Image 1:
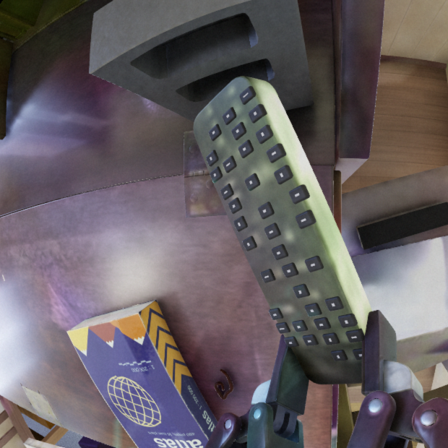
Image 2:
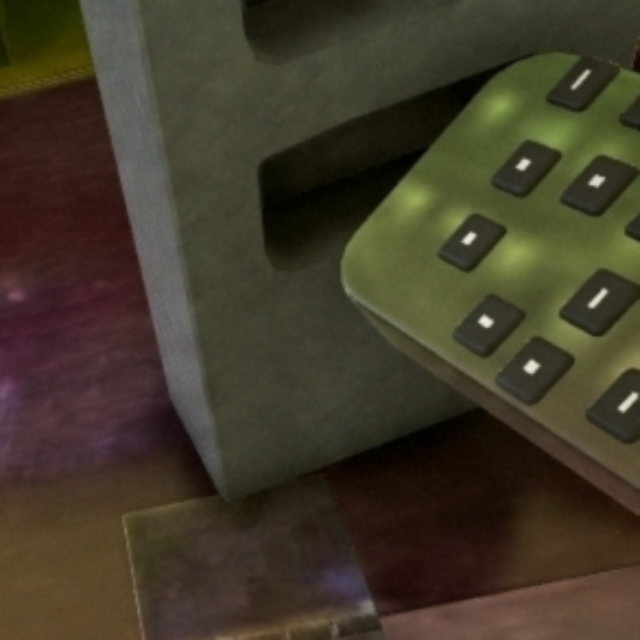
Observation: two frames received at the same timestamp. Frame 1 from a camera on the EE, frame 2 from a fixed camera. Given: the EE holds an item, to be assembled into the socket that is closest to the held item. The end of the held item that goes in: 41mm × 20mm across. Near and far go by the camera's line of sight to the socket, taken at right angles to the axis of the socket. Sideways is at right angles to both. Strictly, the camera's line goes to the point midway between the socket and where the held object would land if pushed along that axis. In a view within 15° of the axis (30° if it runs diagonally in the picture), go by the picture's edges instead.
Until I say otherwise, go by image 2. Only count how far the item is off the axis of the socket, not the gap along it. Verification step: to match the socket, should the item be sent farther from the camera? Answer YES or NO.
YES

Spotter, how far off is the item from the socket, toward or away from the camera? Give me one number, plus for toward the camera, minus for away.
+1.9 mm

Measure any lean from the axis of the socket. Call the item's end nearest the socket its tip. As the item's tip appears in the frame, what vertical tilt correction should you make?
Tip tilted up

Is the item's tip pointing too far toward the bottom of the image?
Yes

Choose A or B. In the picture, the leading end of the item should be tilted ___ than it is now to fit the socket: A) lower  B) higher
B

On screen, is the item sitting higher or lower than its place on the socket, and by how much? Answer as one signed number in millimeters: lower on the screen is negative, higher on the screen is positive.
+1.3 mm

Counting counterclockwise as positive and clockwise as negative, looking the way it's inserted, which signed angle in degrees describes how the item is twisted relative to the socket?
28°

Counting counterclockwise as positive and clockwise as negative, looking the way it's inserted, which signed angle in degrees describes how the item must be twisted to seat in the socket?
-28°

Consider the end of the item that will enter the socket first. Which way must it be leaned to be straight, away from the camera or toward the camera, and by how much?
Away from the camera, 5°

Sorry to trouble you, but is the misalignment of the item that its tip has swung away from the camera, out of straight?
No
